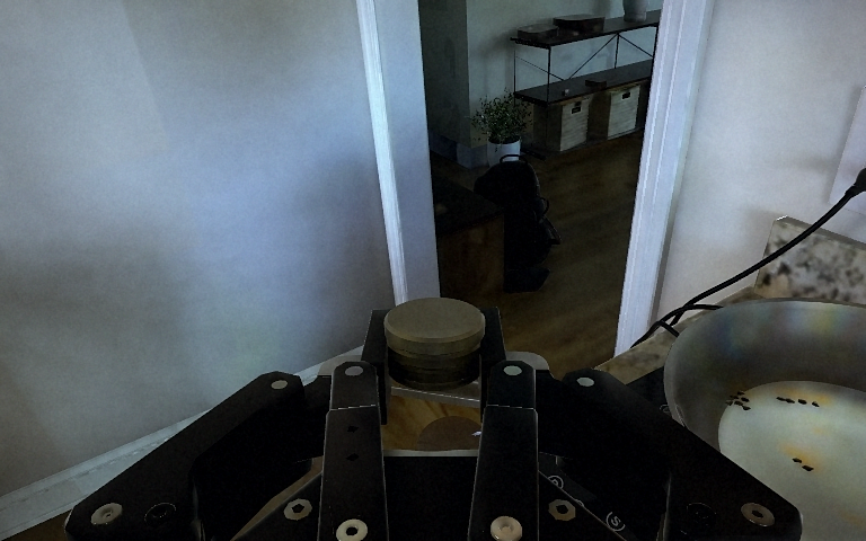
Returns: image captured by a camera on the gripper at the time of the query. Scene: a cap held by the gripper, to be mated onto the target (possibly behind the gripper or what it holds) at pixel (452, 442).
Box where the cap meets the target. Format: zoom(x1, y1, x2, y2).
zoom(340, 300, 580, 540)
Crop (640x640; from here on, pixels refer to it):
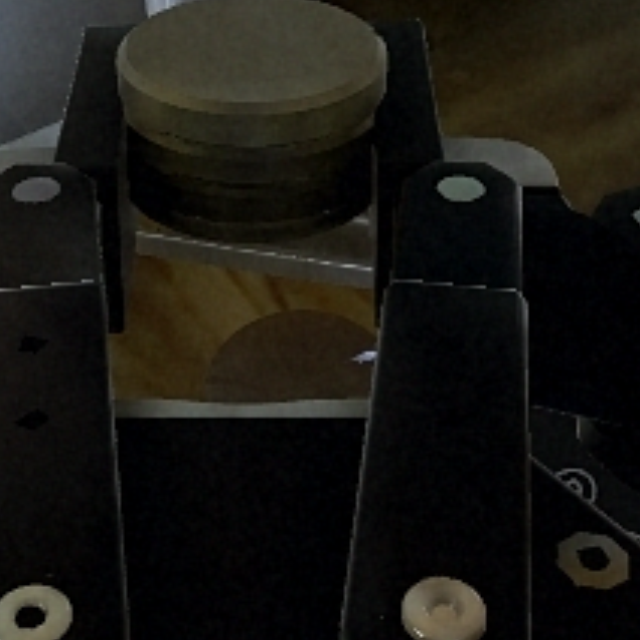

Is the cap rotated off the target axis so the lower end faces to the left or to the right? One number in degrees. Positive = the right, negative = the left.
-4

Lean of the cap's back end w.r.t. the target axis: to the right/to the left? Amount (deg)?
Right, 4°

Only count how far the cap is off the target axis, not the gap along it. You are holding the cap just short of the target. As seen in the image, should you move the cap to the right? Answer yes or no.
Yes

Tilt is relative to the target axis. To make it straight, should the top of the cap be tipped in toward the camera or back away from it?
It should be tipped 11 degrees in toward the camera.

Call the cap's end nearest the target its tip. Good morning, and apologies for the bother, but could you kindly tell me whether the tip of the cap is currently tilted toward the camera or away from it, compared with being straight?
Toward

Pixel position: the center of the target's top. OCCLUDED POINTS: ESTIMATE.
[300, 380]

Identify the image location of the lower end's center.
[253, 172]

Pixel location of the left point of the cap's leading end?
[122, 175]

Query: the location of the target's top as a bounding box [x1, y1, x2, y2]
[206, 309, 395, 460]

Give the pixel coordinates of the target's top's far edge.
[293, 309]

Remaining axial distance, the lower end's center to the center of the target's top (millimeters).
36.1 mm

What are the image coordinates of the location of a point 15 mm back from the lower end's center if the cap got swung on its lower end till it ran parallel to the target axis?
[244, 72]

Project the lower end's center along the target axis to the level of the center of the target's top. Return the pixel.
[271, 380]
